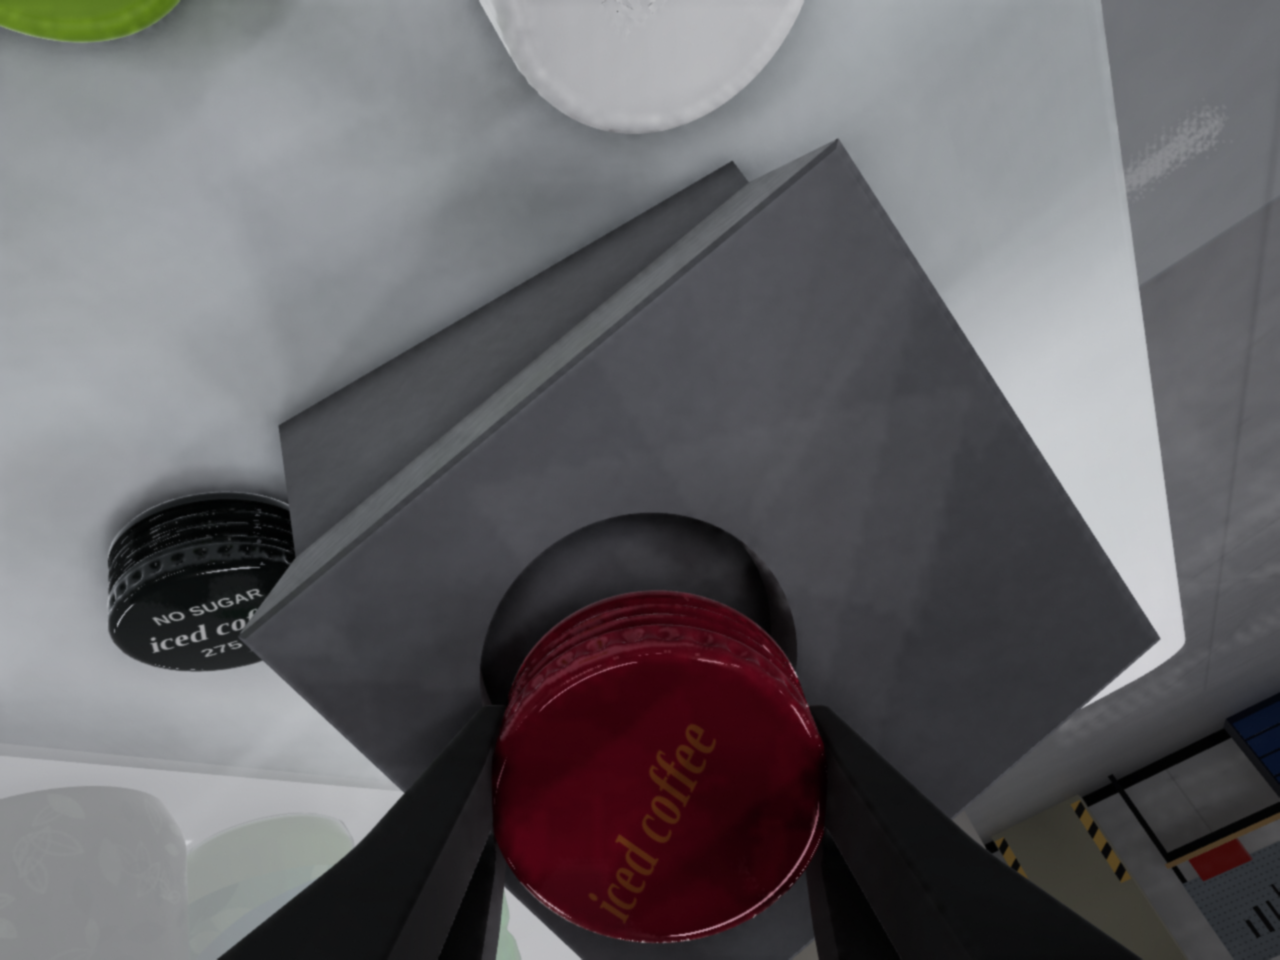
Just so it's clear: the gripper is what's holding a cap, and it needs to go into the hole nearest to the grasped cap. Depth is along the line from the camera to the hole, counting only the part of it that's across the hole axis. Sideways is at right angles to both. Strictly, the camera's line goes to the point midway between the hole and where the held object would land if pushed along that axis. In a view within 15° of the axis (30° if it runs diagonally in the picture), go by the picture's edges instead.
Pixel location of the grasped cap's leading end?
[655, 724]
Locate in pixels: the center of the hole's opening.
[644, 670]
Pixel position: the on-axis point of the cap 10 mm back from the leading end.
[658, 769]
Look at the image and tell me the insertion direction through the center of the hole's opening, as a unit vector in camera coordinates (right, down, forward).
[-0.19, -0.18, 0.96]
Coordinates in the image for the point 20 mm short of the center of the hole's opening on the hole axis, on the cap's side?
[680, 743]
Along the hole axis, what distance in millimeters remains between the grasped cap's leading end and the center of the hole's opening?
5 mm
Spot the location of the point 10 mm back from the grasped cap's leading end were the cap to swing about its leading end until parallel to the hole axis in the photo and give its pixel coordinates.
[673, 763]
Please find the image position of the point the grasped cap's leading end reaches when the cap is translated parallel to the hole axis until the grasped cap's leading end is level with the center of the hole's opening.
[647, 706]
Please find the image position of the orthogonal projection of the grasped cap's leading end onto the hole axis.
[652, 686]
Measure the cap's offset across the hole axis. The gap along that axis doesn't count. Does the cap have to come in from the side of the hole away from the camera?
Yes
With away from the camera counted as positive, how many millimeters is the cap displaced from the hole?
5 mm
